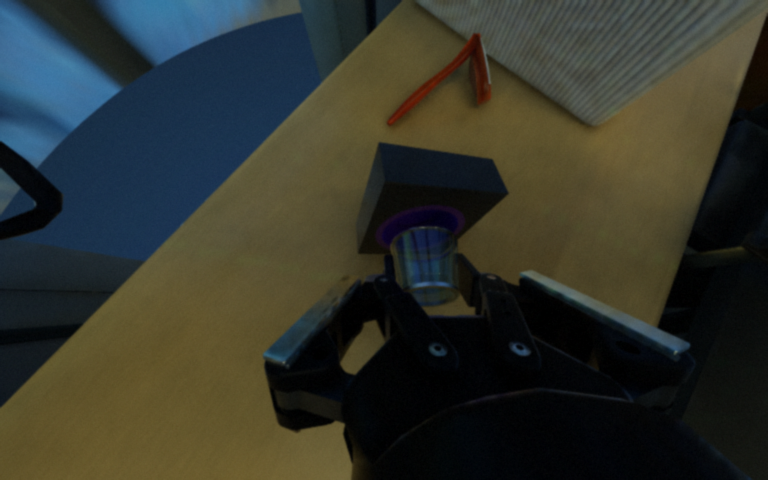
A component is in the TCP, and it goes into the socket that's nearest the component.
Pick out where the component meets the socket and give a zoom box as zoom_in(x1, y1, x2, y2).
zoom_in(340, 180, 480, 320)
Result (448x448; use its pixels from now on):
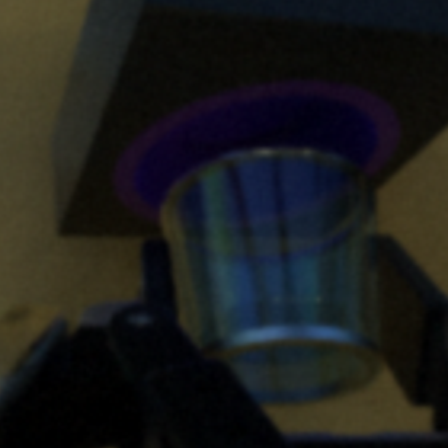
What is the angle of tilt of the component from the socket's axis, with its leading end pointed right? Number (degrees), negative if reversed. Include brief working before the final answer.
Leading end at (266, 210)
30 mm back along its center line: (280, 329)
If it were straight, that would be at (294, 334)
The difference has a component of 12.5 px left
At about 4.78 px/mm, that's 12.5 / 4.78 = 2.6 mm
Its back end leans asin(2.6 / 30) = 5° that way, so its leading end points right
Answer: 5
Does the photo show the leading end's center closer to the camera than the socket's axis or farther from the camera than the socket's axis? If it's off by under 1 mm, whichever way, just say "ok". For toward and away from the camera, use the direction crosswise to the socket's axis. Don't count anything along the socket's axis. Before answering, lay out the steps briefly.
Leading end at (266, 210), socket at (254, 167)
Gap along the axis ≈ 6.8 mm
Pushed straight in, it lands at (260, 184)
Its miss has a component of 18.1 px farther from the camera
Scale that way ≈ 1.98 px/mm
Offset = 18.1 / 1.98 = 9.1 mm
Answer: farther
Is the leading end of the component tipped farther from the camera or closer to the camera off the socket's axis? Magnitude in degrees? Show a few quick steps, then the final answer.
If it were straight, the component would be seen about 65° from end-on
It's seen about 57° from end-on
Its back end leans 65 - 57 = 8° closer to the camera, so its leading end points farther from the camera
Answer: 8 degrees farther
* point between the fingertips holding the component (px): (265, 270)
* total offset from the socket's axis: 9.2 mm
